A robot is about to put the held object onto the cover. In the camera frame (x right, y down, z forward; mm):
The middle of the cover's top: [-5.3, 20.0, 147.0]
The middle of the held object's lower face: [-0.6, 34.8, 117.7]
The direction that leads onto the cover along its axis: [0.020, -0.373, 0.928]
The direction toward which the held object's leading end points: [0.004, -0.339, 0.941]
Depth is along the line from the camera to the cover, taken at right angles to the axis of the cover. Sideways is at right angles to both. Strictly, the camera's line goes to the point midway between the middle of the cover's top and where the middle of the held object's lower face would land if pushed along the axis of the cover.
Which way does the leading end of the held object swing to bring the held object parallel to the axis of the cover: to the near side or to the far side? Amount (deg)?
Near side, 2°

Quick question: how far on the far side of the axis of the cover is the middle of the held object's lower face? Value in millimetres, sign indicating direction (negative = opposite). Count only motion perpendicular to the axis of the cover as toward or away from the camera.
2.3

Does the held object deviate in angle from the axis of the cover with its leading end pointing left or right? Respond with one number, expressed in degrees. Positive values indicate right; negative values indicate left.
-1

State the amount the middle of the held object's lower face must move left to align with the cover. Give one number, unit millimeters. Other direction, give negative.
5.5
